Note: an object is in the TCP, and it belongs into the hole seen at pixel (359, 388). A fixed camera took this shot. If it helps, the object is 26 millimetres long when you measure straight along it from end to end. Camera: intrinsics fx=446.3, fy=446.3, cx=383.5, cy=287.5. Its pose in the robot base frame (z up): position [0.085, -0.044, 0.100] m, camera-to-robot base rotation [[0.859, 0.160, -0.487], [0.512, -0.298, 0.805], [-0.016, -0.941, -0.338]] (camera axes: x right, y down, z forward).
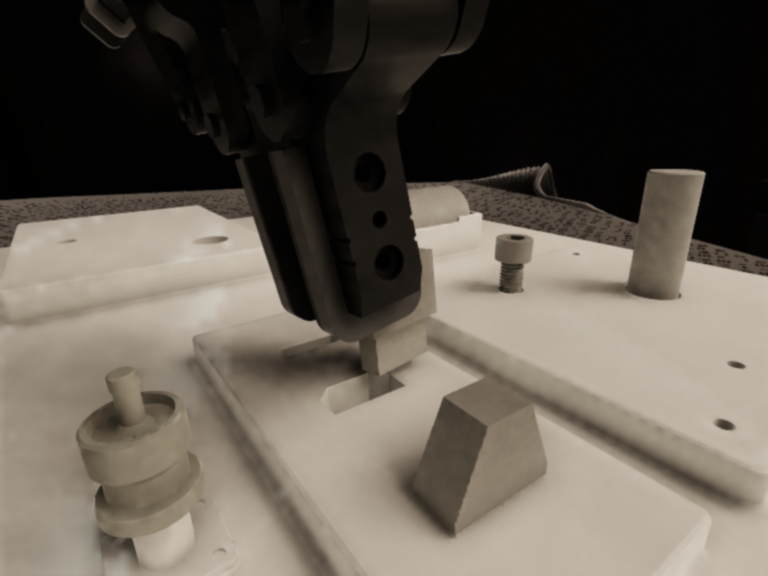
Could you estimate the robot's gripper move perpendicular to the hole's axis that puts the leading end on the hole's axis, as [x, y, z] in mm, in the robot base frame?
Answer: [-2.5, -11.1, 0.0]
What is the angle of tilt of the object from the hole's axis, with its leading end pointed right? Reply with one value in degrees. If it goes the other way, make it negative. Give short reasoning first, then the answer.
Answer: Leading end at (392, 359)
10 mm back along its center line: (388, 320)
If it were straight, that would be at (392, 321)
The difference has a component of 3.4 px left
At about 4.18 px/mm, that's 3.4 / 4.18 = 0.8 mm
Its upper end leans asin(0.8 / 10) = 5° that way, so its leading end points right
=> 5
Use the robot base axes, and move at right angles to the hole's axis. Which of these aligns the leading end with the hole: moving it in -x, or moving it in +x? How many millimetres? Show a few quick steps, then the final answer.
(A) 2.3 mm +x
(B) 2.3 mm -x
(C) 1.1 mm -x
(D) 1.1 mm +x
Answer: Move right ≈ -8.0 mm, along [0.84, 0.54, 0.00]
Move away from the camera ≈ -8.1 mm, along [-0.54, 0.84, 0.00]
x: -8.0 × 0.84 + -8.1 × -0.54 = -2.3 mm
=> B
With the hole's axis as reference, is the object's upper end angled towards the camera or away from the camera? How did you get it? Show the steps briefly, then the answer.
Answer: If it were straight, the object would be seen about 61° from end-on
It's seen about 66° from end-on
Its upper end leans 66 - 61 = 5° away from the camera, so its leading end points towards the camera
=> away
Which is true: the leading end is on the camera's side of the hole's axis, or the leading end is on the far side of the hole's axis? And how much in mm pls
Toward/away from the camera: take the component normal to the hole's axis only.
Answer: far side, 8.1 mm
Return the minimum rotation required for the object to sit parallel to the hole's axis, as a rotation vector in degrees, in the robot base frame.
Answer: [1, 6, 0]
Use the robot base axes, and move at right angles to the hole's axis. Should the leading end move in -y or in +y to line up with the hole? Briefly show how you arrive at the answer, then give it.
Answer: Move right ≈ -8.0 mm, along [0.84, 0.54, 0.00]
Move away from the camera ≈ -8.1 mm, along [-0.54, 0.84, 0.00]
y: -8.0 × 0.54 + -8.1 × 0.84 = -11.1 mm
=> -y
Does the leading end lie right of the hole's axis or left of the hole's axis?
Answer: right
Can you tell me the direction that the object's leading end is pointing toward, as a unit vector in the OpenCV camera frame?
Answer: [0.10, 0.96, 0.26]
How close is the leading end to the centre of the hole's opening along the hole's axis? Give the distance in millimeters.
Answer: 3.1 mm
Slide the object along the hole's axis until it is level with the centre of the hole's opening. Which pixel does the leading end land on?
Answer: (393, 370)
